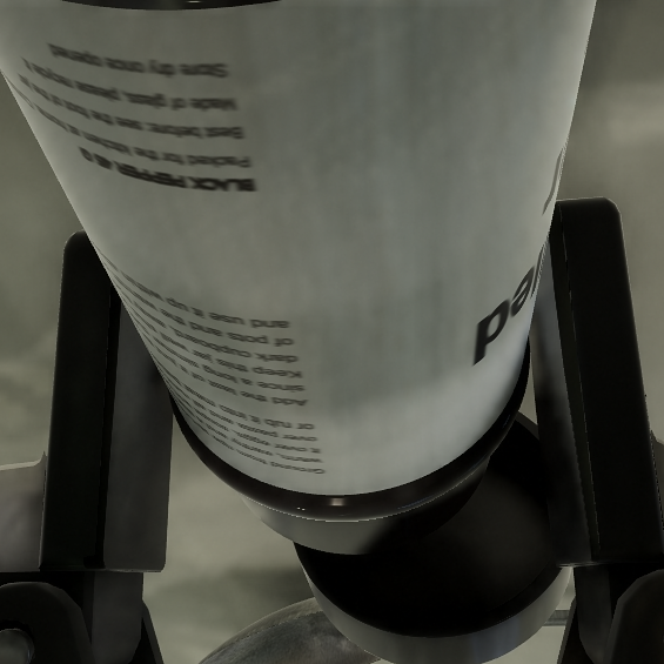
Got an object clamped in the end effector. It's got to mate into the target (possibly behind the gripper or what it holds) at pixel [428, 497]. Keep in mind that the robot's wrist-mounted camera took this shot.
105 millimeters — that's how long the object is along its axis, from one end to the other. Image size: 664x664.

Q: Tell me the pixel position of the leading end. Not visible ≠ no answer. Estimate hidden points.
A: [355, 423]

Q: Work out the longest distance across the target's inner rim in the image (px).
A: 261

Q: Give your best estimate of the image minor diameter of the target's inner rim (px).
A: 225

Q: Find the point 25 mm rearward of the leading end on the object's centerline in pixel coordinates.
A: [341, 325]

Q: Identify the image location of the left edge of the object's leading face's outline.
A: [222, 444]

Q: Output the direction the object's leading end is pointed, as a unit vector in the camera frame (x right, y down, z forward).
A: [0.11, 0.51, 0.85]

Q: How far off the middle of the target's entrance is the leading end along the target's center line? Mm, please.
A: 16 mm

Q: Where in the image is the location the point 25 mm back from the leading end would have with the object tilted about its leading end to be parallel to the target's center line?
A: [326, 301]

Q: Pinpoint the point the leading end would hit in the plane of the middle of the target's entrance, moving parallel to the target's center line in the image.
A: [369, 481]

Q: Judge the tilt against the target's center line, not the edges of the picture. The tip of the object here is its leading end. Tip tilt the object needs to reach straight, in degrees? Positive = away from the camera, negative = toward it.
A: -10°

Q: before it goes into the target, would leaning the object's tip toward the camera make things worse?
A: no

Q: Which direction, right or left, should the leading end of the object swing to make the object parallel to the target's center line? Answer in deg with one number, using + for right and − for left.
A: 3

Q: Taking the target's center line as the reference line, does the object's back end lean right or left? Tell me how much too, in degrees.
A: 3 deg right

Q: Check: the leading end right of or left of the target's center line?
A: Left

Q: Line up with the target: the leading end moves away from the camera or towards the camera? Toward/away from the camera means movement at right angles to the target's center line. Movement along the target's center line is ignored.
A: Towards

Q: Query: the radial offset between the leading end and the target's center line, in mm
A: 10
